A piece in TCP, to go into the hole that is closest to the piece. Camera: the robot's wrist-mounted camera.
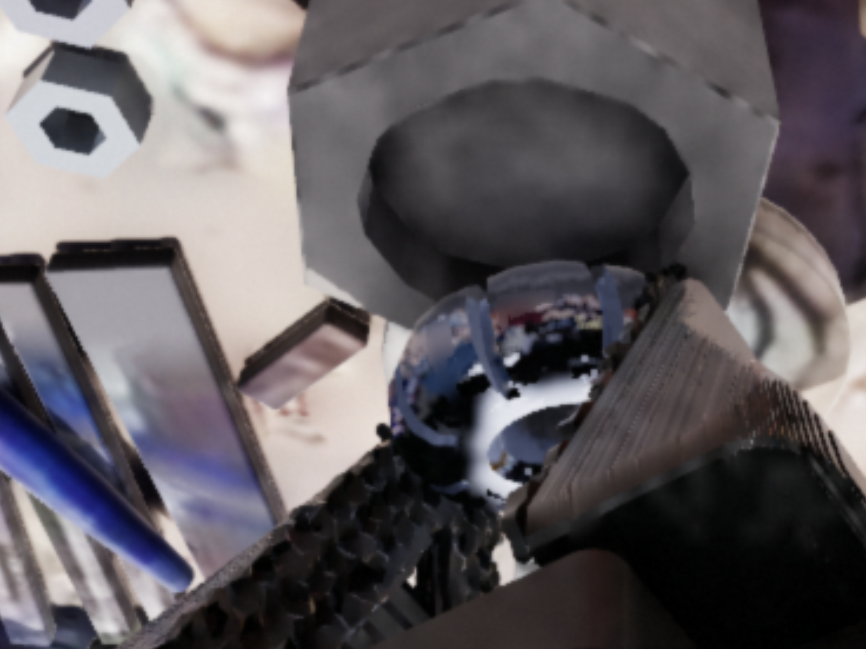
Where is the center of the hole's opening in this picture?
(527, 211)

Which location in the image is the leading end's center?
(540, 343)

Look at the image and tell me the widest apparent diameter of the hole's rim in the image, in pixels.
340 px

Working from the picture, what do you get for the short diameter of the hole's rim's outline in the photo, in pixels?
243 px

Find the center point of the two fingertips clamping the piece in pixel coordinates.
(574, 382)

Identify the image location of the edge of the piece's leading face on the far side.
(537, 421)

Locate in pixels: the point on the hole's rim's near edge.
(530, 77)

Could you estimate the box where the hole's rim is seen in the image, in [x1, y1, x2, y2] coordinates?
[356, 78, 696, 322]

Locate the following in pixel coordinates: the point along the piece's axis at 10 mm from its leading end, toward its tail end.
(553, 408)

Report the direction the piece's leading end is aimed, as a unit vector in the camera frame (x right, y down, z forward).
[-0.18, -0.72, 0.67]

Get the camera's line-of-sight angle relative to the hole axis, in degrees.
44°

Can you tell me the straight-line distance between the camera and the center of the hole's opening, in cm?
15.1 cm

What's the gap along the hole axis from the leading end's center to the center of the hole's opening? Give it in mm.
5.1 mm

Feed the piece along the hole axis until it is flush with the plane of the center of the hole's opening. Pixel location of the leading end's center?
(541, 314)

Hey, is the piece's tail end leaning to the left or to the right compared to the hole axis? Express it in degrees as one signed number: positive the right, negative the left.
10

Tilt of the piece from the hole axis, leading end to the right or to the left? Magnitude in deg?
Left, 10°

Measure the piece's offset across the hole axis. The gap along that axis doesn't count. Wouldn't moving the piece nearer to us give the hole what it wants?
Yes

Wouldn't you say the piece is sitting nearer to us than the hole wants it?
No

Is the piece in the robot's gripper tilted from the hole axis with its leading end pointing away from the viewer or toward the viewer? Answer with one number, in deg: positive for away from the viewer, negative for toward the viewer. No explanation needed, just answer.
-3

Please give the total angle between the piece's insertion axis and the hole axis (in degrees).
11°
